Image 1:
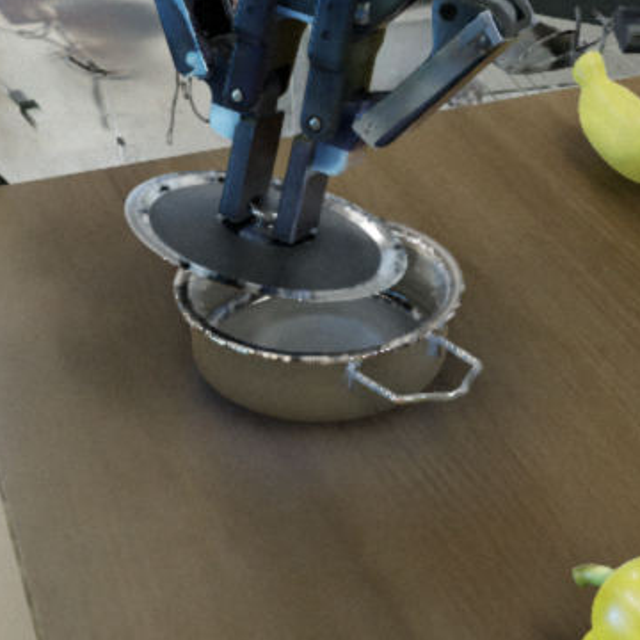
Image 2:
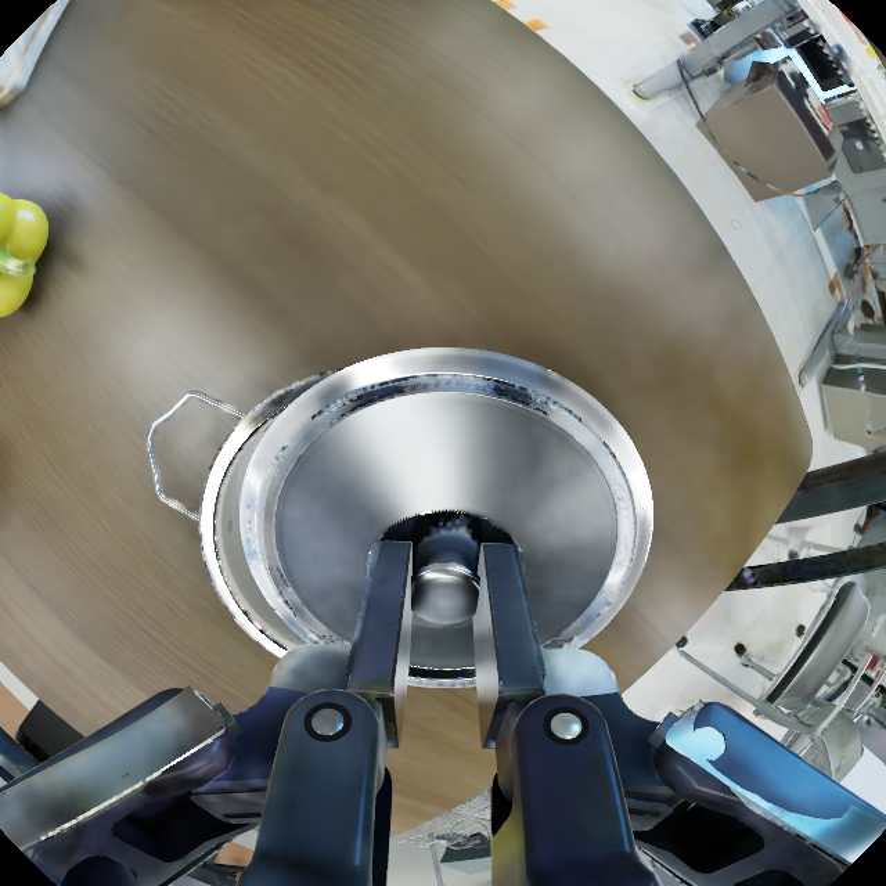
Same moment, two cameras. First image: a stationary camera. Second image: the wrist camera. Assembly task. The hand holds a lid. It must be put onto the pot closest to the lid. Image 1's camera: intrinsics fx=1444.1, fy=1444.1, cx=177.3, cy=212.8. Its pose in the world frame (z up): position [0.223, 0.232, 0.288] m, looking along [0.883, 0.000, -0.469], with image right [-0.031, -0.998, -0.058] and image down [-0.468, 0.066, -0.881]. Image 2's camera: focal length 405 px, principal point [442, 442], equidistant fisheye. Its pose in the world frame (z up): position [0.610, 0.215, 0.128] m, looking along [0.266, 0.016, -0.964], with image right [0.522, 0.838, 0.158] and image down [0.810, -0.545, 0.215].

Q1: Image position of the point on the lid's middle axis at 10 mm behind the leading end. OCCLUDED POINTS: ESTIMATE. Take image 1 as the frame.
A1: [271, 208]
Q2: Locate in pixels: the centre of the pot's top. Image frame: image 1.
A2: [317, 278]
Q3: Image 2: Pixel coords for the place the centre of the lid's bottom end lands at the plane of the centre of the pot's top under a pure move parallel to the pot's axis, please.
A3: [435, 534]
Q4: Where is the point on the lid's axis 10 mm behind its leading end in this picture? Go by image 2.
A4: [445, 594]
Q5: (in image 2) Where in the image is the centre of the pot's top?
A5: [373, 556]
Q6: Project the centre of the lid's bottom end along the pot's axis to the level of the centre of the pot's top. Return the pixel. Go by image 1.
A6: [266, 275]
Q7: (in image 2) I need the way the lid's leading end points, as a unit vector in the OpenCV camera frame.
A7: [0.01, -0.38, 0.93]
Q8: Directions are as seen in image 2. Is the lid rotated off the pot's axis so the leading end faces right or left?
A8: Right
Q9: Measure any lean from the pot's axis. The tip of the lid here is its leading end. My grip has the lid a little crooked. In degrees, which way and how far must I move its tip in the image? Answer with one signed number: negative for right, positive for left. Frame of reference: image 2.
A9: 11°
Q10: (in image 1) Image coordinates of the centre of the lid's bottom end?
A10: [265, 235]
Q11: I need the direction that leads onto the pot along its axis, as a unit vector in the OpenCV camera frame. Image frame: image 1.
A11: [0.06, 0.88, 0.47]
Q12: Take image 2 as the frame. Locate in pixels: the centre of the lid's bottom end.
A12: [445, 564]
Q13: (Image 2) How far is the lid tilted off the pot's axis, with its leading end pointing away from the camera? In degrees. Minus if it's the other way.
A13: -9
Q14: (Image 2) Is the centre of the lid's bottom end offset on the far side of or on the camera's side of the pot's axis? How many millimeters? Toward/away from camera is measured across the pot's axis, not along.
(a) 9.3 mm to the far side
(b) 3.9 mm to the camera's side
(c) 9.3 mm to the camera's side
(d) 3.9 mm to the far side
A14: b
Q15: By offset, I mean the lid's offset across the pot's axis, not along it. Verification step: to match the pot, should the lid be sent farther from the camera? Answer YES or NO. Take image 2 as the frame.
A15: YES
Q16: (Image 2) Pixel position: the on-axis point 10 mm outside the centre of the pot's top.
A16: [374, 575]
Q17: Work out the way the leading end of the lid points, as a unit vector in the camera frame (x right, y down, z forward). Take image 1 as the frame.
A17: [-0.17, 0.90, 0.41]
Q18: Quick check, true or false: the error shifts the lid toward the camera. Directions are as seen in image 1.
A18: False
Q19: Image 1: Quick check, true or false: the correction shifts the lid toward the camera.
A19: True
